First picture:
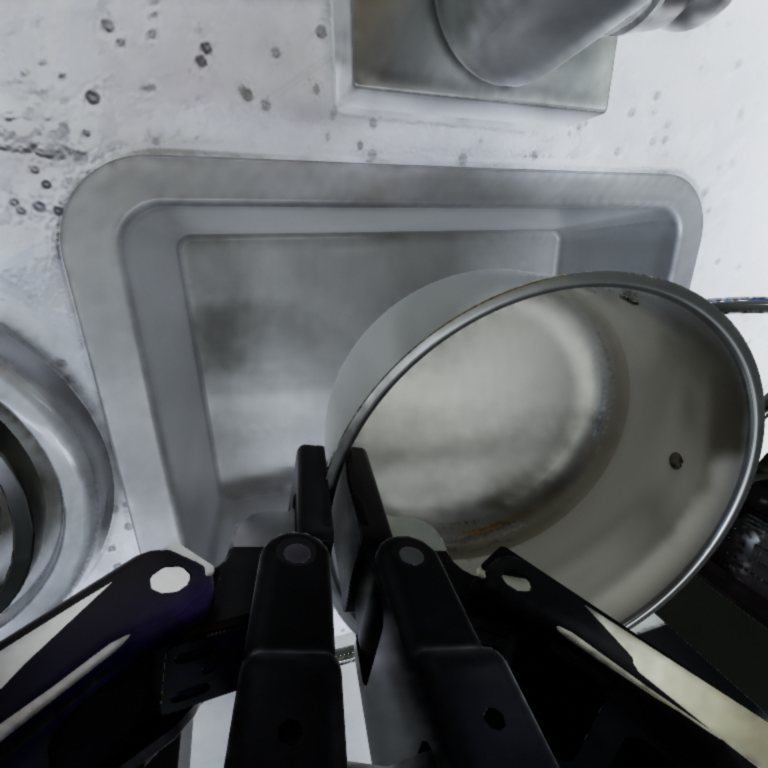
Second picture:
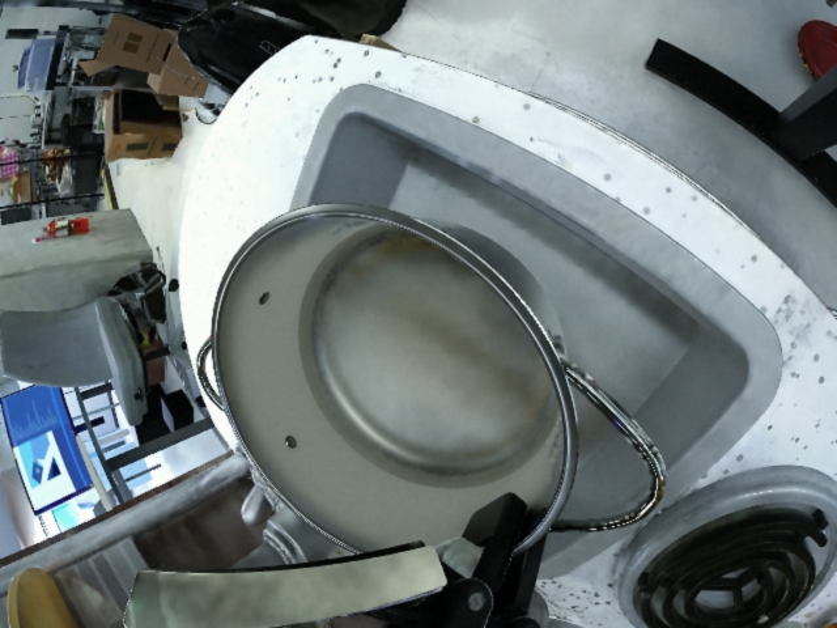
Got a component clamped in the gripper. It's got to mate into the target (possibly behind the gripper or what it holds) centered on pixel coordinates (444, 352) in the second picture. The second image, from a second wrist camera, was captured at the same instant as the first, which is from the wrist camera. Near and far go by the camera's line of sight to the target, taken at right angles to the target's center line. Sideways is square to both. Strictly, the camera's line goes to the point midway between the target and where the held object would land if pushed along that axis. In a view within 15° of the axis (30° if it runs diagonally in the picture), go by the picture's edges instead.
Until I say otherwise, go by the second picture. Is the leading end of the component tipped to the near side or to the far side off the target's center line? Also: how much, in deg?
Far side, 5°
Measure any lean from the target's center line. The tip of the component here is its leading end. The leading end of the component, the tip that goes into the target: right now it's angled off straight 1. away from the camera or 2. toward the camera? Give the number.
1
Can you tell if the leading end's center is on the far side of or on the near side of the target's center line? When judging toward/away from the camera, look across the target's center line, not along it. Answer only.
Far side
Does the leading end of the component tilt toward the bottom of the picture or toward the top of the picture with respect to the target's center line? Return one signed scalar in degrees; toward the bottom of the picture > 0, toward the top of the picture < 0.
-7
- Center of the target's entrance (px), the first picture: (452, 406)
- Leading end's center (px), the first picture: (470, 416)
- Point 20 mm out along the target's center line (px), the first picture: (476, 425)
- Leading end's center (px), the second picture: (427, 358)
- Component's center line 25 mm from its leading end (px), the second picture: (401, 382)
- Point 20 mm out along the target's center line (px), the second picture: (421, 366)
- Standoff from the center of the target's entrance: 12.3 mm
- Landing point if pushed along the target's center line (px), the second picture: (441, 349)
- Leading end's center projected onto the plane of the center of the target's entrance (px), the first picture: (455, 405)
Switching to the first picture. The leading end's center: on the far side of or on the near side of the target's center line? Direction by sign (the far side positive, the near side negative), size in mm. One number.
1.3
